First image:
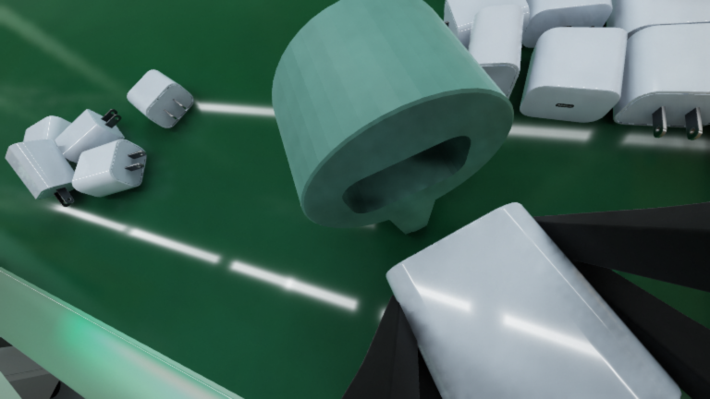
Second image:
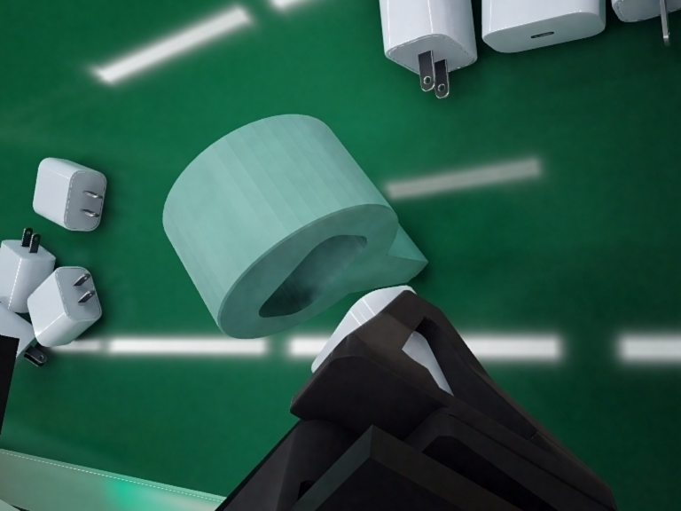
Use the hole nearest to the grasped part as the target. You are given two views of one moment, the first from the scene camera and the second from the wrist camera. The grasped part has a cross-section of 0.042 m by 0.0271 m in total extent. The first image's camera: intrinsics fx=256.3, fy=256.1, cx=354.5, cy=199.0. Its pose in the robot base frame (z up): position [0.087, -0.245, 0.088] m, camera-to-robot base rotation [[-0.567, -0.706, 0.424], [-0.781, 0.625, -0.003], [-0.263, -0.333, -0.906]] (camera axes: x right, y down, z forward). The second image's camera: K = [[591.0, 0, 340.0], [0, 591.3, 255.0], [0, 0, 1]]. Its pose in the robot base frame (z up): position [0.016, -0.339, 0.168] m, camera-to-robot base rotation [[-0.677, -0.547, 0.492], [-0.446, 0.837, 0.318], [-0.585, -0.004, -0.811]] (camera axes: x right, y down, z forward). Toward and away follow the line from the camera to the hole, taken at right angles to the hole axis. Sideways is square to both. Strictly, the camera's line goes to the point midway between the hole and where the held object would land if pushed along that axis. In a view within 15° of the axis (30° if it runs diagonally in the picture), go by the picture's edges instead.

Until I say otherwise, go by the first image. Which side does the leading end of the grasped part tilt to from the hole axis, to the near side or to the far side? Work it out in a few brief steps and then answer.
If it were straight, the grasped part would be seen about 83° from end-on
It's seen about 79° from end-on
Its rear end leans 83 - 79 = 4° to the near side, so its leading end points to the far side
=> far side
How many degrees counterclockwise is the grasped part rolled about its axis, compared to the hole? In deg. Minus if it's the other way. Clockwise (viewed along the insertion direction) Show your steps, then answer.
Across its leading end, its midline runs from (391, 276) to (517, 207)
Matched to the hole, that would run from (388, 275) to (514, 212)
So it's rolled about 11° counterclockwise
=> 11
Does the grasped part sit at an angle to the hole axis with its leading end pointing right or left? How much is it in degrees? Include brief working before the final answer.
Leading end at (450, 244)
30 mm back along its center line: (518, 351)
If it were straight, that would be at (507, 352)
The difference has a component of 10.1 px right
At about 4.2 px/mm, that's 10.1 / 4.2 = 2.4 mm
Its rear end leans asin(2.4 / 30) = 5° that way, so its leading end points left
=> left, 5°
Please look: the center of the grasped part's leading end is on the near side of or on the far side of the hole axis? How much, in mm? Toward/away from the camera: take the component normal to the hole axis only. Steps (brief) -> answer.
The first image: leading end at (450, 244), hole at (406, 180)
The second image: leading end at (359, 328), hole at (313, 277)
Let g be the gap along the axis, d the offset away from the first image's camera, and s the offset to the right in the first image
s ≈ 3.0 mm
In the first image it looks 23.3 mm out along the axis: 0.92 g + 0.4 d - 0.01 s = 23.3
In the second image it looks 3.4 mm across the axis (right is positive): 0.63 d + 0.77 s = 3.4
Solving: g = 24.6 mm, d = 1.7 mm
=> far side, 1.7 mm
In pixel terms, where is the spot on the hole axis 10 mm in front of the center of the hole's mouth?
(419, 205)
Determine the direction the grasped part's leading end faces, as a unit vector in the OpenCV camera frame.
[-0.37, -0.79, 0.49]
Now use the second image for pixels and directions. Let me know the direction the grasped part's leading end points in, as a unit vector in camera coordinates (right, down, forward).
[-0.52, -0.70, 0.48]
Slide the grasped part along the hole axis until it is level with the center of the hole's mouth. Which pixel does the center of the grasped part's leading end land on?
(321, 271)
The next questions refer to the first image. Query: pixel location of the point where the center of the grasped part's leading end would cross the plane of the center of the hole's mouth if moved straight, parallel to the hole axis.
(415, 178)
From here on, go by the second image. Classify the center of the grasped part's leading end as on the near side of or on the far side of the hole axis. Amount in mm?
near side, 0.5 mm
